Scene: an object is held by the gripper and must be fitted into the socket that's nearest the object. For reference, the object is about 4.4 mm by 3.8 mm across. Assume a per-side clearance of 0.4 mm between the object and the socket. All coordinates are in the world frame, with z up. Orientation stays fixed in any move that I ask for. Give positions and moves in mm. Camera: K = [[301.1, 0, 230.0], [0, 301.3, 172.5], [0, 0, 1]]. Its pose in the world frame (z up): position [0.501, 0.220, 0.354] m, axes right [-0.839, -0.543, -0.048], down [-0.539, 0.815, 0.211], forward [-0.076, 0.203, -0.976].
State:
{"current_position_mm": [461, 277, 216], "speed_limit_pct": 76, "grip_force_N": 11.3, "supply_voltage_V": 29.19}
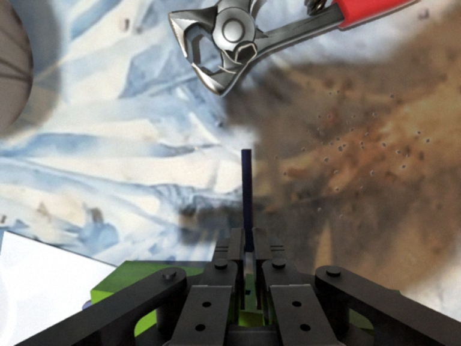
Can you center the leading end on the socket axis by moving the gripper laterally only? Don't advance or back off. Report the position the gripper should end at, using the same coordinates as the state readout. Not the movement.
[463, 278, 213]
